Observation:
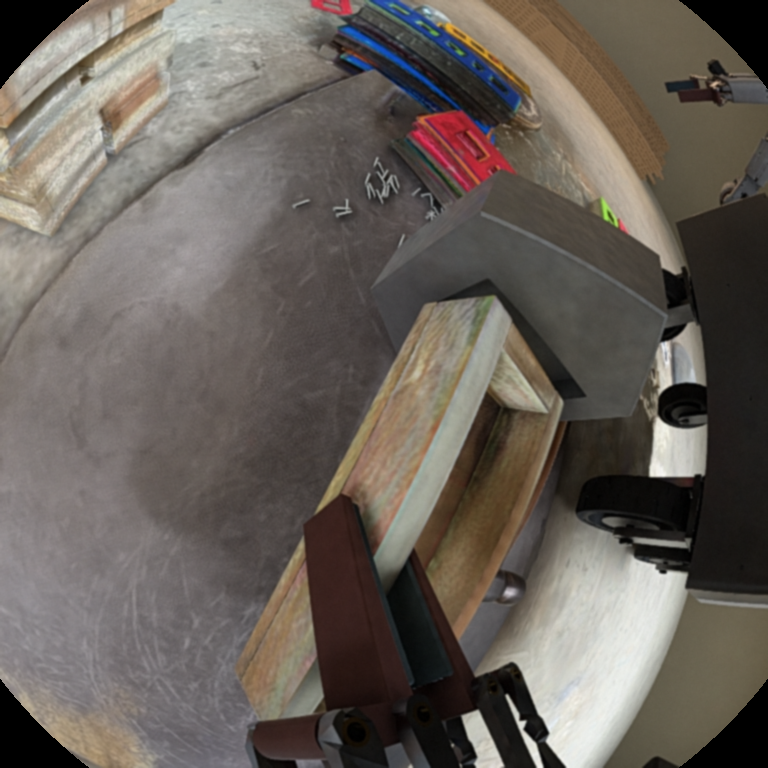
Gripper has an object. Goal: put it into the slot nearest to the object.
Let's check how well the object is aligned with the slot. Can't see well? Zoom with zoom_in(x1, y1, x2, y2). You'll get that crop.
zoom_in(300, 230, 740, 670)
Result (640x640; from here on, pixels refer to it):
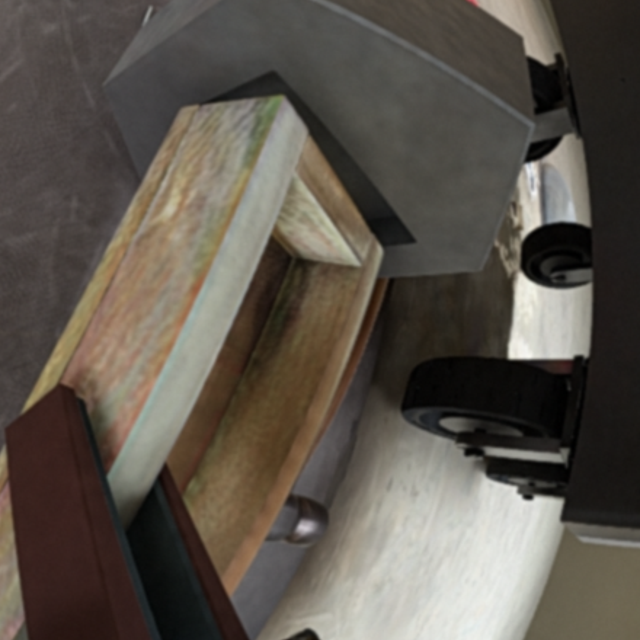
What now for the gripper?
Swing the object's tail end 2.4° to the right and 6.2° toward the viewer, pivoting on its leading end. Turn it 12.0° anticlockwise, as seen from its tail end. Shift the object 3.6 mm to the right and 5.1 mm away from the viewer. Then push it straight in.
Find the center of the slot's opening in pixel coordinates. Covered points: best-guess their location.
(309, 180)
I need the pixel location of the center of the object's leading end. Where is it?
(296, 185)
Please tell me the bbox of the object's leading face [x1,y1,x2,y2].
[180, 92, 385, 252]
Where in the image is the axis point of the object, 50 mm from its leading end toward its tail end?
(237, 329)
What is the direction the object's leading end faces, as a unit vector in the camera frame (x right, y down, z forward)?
[0.45, -0.86, 0.25]
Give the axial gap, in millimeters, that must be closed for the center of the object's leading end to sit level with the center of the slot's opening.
7.2 mm
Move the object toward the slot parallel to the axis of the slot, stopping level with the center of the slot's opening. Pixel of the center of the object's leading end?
(302, 168)
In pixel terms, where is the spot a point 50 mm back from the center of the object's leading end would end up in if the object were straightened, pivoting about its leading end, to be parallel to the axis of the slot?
(245, 328)
